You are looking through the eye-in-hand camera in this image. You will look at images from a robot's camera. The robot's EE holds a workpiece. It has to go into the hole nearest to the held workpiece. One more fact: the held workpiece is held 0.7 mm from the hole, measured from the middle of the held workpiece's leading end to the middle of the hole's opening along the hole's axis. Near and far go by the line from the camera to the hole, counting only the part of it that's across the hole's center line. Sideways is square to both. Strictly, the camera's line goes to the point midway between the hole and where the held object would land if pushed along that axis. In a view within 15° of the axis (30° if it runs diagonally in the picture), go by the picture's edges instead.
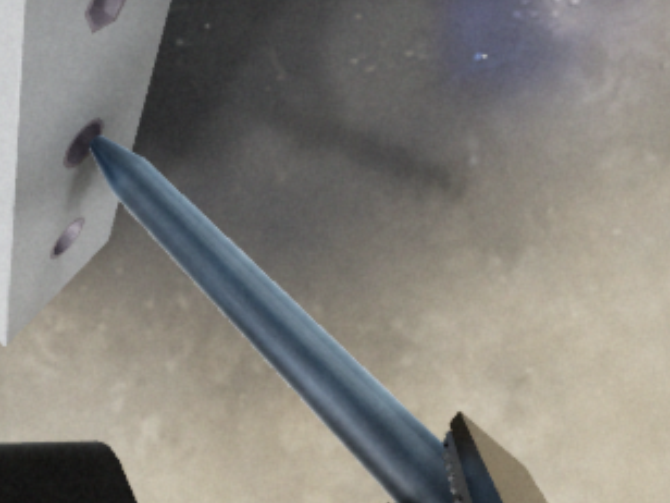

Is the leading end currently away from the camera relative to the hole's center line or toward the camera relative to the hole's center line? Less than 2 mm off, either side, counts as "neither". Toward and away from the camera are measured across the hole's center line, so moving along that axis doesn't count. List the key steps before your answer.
Leading end at (94, 141), hole at (84, 143)
Gap along the axis ≈ 0.7 mm
Pushed straight in, it lands at (93, 139)
Its miss has a component of 5.2 px away from the camera
Scale that way ≈ 1.1 px/mm
Offset = 5.2 / 1.1 = 4.7 mm
Answer: Away
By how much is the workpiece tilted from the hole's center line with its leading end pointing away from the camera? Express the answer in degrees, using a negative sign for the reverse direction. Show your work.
If it were straight, the workpiece would be seen about 69° from end-on
It's seen about 54° from end-on
Its tail end leans 69 - 54 = 15° toward the camera, so its leading end points away from the camera
Answer: 15
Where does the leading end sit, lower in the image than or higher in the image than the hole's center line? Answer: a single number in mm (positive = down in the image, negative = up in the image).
-2.8
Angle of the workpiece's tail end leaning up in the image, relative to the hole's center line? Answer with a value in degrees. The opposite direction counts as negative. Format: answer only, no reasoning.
-7
